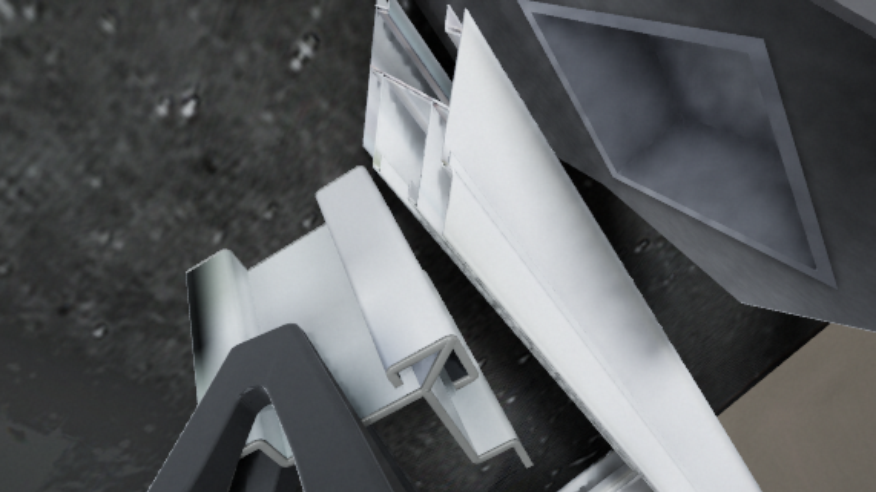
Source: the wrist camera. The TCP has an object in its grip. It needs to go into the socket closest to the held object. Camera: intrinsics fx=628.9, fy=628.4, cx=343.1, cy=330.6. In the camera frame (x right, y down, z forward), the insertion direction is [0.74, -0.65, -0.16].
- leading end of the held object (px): [445, 309]
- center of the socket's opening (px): [662, 131]
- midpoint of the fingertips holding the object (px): [283, 355]
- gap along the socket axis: 57.0 mm
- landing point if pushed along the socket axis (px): [662, 122]
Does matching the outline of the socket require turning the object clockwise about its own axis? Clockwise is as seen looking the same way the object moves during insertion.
no
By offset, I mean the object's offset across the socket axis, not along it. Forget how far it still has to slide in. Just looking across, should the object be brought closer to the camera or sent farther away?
farther away
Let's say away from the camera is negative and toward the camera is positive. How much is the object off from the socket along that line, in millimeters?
+2.9 mm
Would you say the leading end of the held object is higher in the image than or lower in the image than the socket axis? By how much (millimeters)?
1.3 mm higher
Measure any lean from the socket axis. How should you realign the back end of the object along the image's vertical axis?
Tilt it down
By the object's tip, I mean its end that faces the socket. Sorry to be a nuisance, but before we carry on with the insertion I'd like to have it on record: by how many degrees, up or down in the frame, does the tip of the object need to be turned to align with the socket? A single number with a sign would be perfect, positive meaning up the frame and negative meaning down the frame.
+12°
